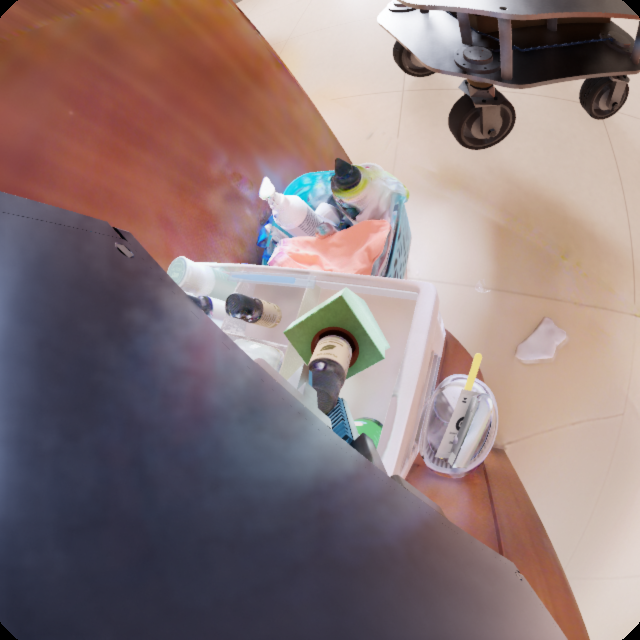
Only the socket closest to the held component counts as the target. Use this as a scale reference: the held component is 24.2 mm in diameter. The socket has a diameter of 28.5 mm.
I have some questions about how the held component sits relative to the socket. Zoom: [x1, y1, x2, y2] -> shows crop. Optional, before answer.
[270, 280, 400, 410]
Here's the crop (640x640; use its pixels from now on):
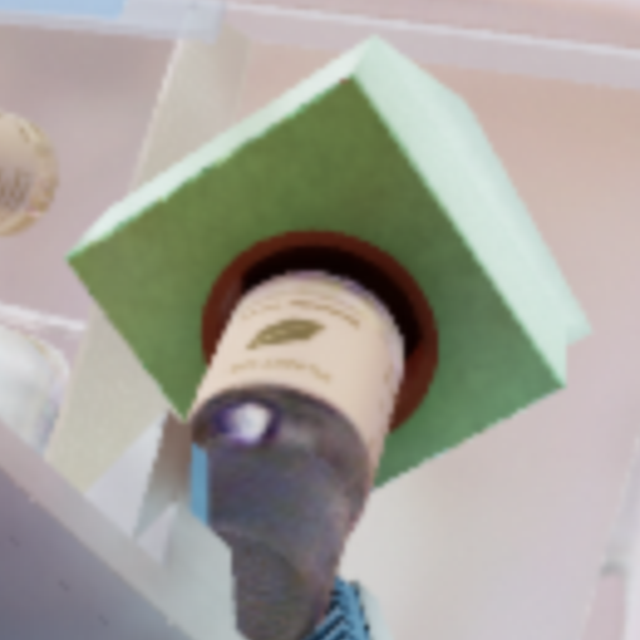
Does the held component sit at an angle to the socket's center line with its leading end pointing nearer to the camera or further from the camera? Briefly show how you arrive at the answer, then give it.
Leading end at (315, 349)
50 mm back along its center line: (240, 562)
If it were straight, that would be at (241, 535)
The difference has a component of 25.3 px further from the camera
At about 7.85 px/mm, that's 25.3 / 7.85 = 3.2 mm
Its back end leans asin(3.2 / 50) = 4° that way, so its leading end points nearer to the camera
Answer: Nearer
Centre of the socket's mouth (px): (318, 343)
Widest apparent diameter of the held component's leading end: 179 px
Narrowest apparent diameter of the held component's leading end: 156 px
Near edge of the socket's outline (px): (353, 252)
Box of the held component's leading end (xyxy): [228, 267, 404, 426]
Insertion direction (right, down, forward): [0.20, -0.30, 0.93]
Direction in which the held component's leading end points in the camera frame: [0.20, -0.36, 0.91]
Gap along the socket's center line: 3.1 mm
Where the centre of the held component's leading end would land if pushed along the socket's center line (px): (319, 340)
